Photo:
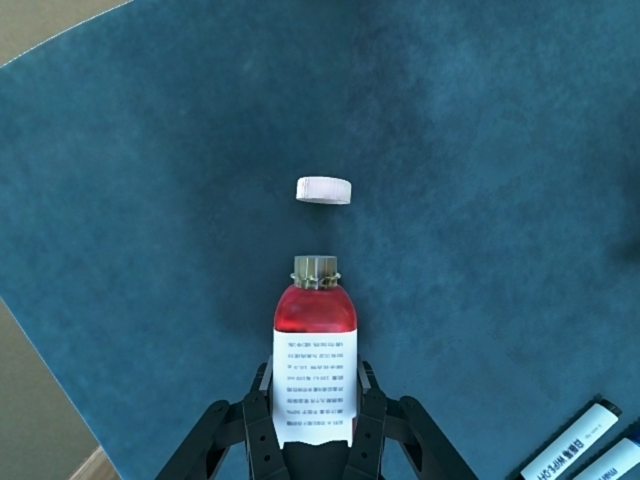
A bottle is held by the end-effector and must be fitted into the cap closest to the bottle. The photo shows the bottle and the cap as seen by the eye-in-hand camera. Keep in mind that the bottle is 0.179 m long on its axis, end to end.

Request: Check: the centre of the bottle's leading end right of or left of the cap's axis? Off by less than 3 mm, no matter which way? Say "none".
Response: none
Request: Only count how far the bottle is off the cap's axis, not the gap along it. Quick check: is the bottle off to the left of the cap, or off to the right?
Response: It's off to the left.
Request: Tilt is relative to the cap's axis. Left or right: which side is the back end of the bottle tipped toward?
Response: Right
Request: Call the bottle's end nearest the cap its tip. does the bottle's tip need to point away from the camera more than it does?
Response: no
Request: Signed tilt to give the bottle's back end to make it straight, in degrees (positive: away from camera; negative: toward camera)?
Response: +7°
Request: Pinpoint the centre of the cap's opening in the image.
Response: (323,201)
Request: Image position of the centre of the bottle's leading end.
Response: (315,256)
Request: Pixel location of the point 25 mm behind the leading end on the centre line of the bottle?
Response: (315,288)
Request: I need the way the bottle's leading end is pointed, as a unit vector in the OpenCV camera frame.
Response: [0.01, -1.00, 0.02]
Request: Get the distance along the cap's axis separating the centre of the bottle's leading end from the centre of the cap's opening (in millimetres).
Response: 43
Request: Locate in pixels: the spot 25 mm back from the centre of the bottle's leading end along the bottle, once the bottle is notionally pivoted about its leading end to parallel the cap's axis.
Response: (313,287)
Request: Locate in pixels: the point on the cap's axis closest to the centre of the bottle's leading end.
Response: (318,258)
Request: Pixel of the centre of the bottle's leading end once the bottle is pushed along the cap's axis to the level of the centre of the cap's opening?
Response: (320,201)
